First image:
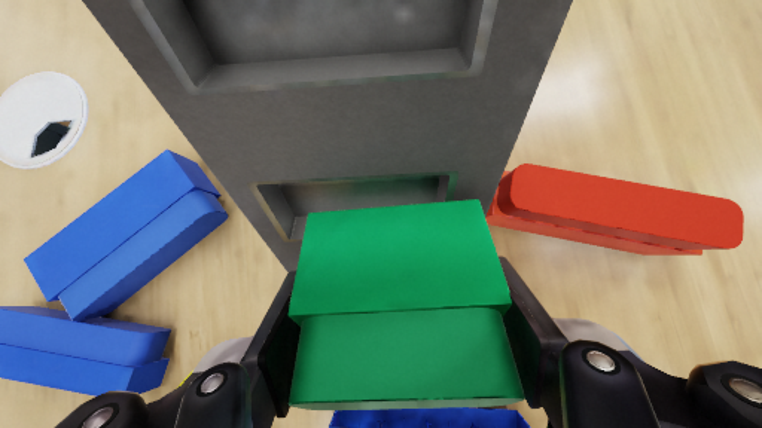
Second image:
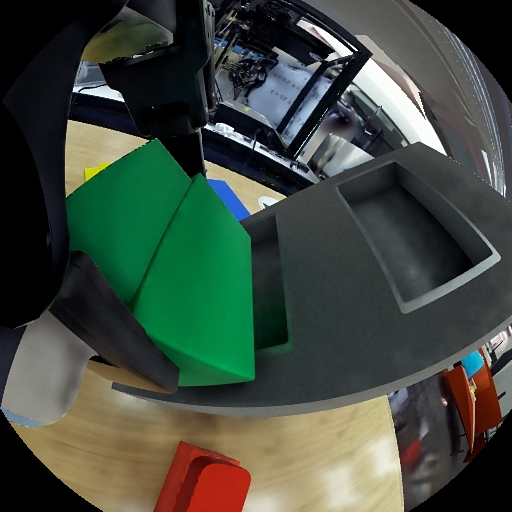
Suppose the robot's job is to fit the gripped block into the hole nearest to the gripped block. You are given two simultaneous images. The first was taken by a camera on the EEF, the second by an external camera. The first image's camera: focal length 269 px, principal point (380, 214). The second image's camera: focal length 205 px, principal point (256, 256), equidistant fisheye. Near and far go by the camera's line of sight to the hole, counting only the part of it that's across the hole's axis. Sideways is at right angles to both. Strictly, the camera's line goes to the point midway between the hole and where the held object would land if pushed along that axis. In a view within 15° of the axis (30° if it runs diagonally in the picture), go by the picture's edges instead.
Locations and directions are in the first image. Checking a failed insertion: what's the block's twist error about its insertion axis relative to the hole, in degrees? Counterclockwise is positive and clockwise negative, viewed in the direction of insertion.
2.7°
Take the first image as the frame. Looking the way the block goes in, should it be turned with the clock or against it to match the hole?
With it
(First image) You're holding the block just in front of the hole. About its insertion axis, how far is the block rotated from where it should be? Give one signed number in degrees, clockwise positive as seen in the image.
-2.7°
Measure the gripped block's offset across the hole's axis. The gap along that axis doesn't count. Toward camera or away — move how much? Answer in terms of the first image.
6.7 mm toward the camera.
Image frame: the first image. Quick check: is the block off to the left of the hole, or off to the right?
It's off to the right.
